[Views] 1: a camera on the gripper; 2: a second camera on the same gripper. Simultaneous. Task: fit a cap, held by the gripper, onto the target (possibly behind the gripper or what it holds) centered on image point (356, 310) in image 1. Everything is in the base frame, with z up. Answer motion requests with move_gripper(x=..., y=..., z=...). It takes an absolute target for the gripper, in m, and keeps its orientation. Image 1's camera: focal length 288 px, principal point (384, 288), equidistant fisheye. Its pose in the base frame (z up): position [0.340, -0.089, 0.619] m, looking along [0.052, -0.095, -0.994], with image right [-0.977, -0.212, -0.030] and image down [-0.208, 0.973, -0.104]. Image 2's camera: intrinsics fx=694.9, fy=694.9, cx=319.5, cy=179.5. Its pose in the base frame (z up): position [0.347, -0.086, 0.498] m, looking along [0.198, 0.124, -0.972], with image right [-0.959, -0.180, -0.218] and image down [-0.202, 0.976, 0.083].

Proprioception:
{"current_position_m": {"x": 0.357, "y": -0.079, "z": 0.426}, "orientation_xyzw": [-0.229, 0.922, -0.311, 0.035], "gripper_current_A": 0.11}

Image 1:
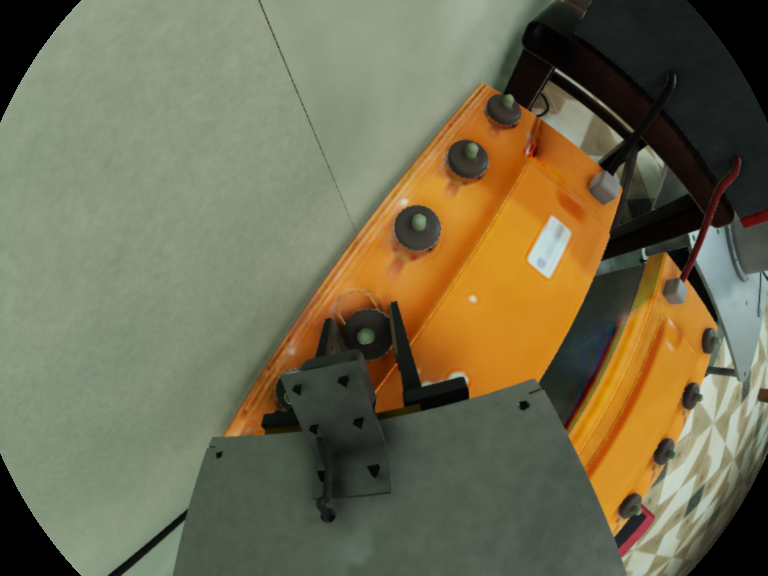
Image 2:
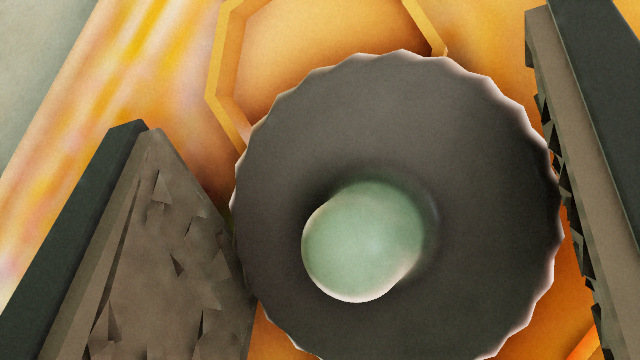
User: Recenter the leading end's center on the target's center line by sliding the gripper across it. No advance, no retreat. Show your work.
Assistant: Now at {"x": 0.357, "y": -0.079, "z": 0.426}
Move by {"x": 0.013, "y": -0.014, "z": 0.000}
x: 0.357 + 0.013 = 0.370
y: -0.079 - 0.014 = -0.093
z: 0.426 + 0.000 = 0.426
Answer: move_gripper(x=0.370, y=-0.093, z=0.426)
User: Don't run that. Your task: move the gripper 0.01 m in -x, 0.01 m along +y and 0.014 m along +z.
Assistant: move_gripper(x=0.347, y=-0.069, z=0.440)
